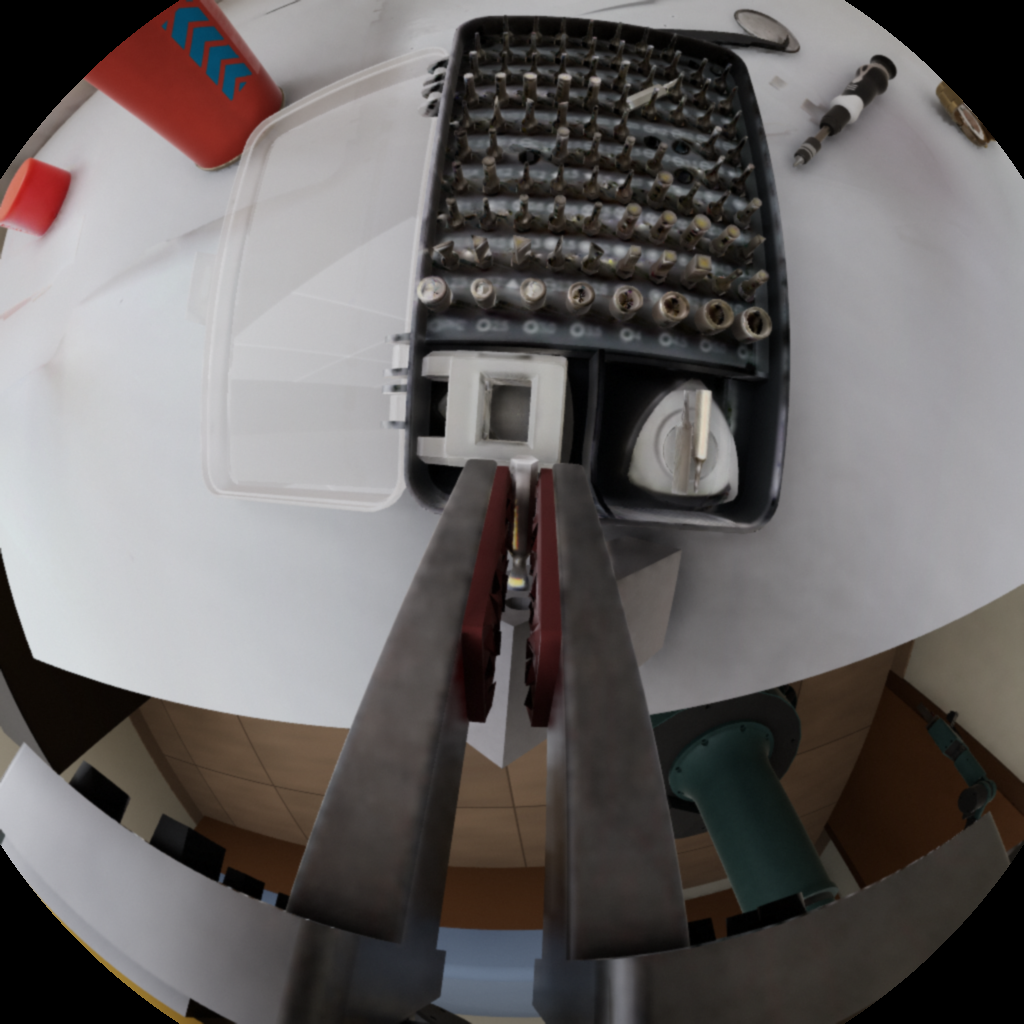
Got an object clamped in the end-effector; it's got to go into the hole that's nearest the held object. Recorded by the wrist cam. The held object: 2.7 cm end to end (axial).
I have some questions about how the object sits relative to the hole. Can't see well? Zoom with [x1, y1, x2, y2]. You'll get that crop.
[380, 400, 620, 640]
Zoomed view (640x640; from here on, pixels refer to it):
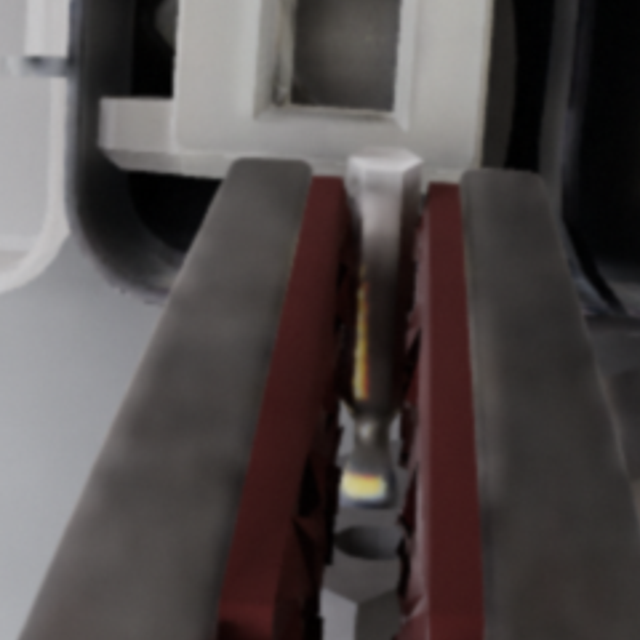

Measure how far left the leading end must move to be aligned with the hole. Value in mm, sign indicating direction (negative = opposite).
-1

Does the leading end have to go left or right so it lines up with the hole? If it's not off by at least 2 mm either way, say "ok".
ok

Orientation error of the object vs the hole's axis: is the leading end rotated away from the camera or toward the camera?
Away

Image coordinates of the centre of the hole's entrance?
(373, 542)

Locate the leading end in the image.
(368, 505)

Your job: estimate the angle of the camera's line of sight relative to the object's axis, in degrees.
51

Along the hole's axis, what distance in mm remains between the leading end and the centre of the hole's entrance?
3 mm

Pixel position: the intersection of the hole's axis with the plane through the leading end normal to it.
(376, 504)

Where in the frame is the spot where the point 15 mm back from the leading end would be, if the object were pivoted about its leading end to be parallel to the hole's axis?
(383, 307)

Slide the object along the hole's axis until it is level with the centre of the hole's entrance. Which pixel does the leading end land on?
(365, 544)
